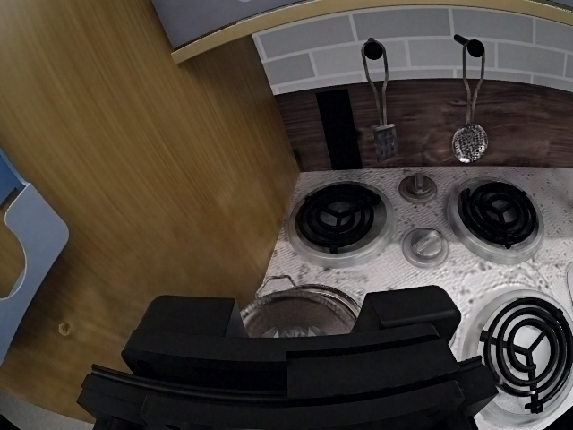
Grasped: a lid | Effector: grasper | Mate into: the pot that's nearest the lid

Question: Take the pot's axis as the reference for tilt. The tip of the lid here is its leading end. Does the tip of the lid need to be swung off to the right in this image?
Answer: Yes.
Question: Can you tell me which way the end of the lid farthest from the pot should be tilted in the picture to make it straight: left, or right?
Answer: Left
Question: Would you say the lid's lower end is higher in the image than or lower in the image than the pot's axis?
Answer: Lower
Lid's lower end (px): (293, 351)
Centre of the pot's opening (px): (302, 341)
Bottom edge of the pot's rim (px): (304, 404)
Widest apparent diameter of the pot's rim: 128 px
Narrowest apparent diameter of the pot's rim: 115 px
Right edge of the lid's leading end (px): (363, 347)
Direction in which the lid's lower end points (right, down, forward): [0.00, 0.70, 0.71]
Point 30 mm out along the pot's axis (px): (292, 328)
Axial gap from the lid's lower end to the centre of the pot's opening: 21.0 mm
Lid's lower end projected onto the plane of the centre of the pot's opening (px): (301, 358)
